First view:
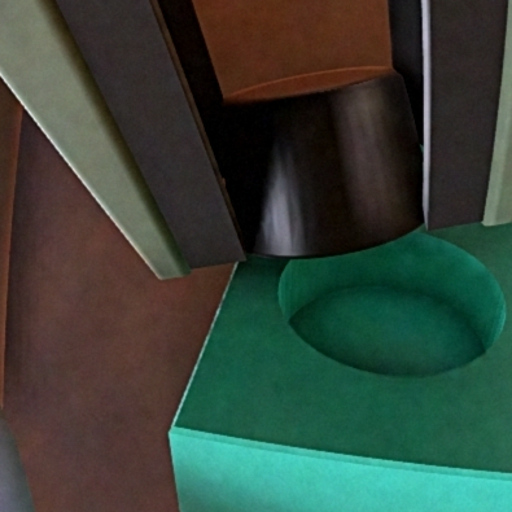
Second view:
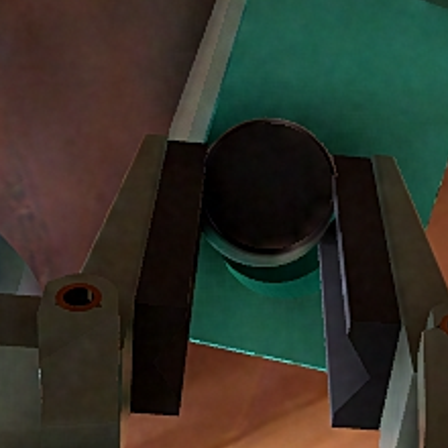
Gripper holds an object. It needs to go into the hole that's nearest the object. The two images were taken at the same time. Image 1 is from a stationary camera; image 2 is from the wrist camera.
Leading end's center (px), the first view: (332, 219)
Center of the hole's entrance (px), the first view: (393, 292)
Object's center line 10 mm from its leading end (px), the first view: (320, 151)
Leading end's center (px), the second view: (263, 195)
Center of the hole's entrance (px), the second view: (291, 225)
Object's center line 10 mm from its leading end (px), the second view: (266, 190)
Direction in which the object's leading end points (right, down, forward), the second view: [-0.07, 0.13, 0.99]
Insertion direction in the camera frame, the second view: [-0.23, -0.16, 0.96]
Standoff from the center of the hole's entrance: 7.1 mm
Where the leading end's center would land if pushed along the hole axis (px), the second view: (256, 188)
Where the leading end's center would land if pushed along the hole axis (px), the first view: (329, 260)
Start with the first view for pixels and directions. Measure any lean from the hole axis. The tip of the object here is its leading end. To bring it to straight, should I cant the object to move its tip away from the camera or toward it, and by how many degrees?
Tip away from the camera, 14°
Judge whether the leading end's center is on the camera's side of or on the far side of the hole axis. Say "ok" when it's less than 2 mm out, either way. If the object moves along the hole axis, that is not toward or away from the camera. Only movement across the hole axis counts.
Far side
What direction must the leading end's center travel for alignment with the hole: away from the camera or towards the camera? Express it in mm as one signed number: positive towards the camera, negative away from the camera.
5.9
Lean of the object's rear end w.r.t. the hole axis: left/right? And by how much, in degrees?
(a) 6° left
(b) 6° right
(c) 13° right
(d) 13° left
d
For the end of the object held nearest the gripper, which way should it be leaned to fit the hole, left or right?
right
